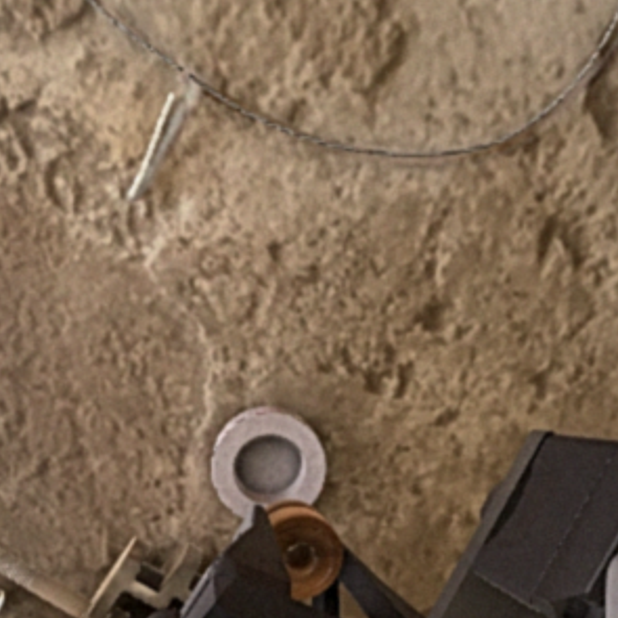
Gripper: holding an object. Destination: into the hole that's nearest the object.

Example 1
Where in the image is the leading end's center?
(286,537)
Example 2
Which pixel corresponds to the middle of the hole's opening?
(269,470)
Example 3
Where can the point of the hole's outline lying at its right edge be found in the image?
(305,462)
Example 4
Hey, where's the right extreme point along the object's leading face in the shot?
(324,527)
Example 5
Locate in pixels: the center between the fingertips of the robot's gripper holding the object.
(291,533)
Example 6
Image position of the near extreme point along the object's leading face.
(278,499)
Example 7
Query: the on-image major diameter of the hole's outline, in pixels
73
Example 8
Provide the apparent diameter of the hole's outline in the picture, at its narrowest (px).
70
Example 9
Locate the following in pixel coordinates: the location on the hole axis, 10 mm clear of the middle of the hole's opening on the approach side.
(270,475)
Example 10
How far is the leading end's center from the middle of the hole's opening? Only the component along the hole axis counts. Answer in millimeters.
Hard to tell at this size: roughly 33 to 58 mm. A closer look would help.
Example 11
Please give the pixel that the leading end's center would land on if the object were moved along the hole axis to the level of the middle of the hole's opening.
(280,508)
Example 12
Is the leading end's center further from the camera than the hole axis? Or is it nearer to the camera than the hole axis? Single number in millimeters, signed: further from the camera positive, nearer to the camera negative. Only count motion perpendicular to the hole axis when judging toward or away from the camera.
20
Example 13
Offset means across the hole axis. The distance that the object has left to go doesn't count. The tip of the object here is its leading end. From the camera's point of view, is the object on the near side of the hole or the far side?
The far side.
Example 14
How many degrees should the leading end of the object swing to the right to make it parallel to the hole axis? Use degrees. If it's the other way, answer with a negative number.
7
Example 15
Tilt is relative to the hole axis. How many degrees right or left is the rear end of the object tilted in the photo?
7° right.
